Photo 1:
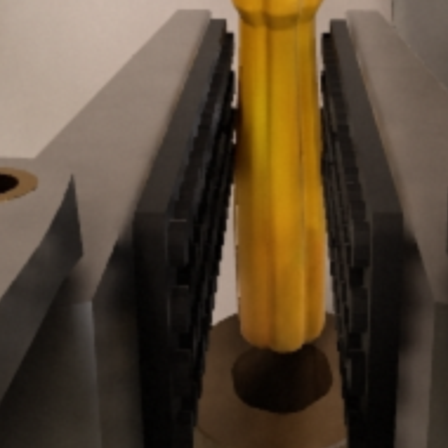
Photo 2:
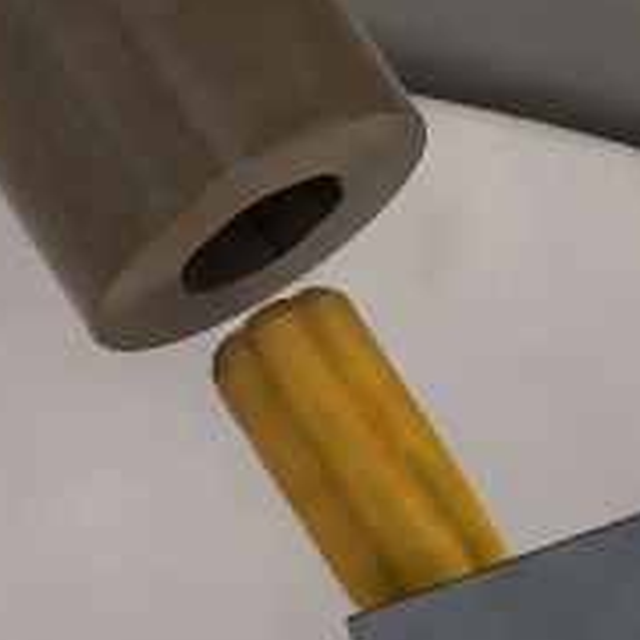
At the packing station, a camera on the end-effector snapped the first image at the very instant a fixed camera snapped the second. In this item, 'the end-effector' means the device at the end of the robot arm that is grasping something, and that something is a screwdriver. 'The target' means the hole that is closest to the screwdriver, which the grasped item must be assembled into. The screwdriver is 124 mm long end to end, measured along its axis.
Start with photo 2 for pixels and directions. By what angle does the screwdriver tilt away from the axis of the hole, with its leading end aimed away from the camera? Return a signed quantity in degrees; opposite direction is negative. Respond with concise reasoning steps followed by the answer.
If it were straight, the screwdriver would be seen about 73° from end-on
It's seen about 73° from end-on
Its back end leans 73 - 73 = 0°
So: 0

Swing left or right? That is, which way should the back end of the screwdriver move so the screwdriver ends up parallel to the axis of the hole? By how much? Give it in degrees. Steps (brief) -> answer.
Leading end at (267, 321)
20 mm back along its center line: (403, 533)
If it were straight, that would be at (406, 532)
The difference has a component of 3.4 px left
At about 13.22 px/mm, that's 3.4 / 13.22 = 0.3 mm
Its back end leans asin(0.3 / 20) = 1° that way, so its leading end points right
So: Right, 1°

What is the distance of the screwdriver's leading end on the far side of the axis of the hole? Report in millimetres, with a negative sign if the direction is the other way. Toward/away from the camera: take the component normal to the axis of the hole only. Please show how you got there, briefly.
Photo 2: leading end at (267, 321), hole at (262, 234)
Photo 1: leading end at (281, 330), hole at (281, 374)
Let g be the gap along the axis, d the offset away from photo 2's camera, and s the offset to the right in photo 2
s ≈ -3.4 mm
In photo 2 it looks 5.8 mm out along the axis: 0.95 g + 0.31 d = 5.8
In photo 1 it looks 0.1 mm across the axis (right is positive): -0.96 d - 0.28 s = 0.1
Solving: g = 5.8 mm, d = 0.9 mm
So: 0.9
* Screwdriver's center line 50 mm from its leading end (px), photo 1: (276, 23)
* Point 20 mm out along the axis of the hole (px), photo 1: (279, 273)
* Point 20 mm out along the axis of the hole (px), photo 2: (401, 443)
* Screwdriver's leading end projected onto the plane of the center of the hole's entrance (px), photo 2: (227, 261)
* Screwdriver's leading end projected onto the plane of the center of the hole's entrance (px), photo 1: (281, 357)
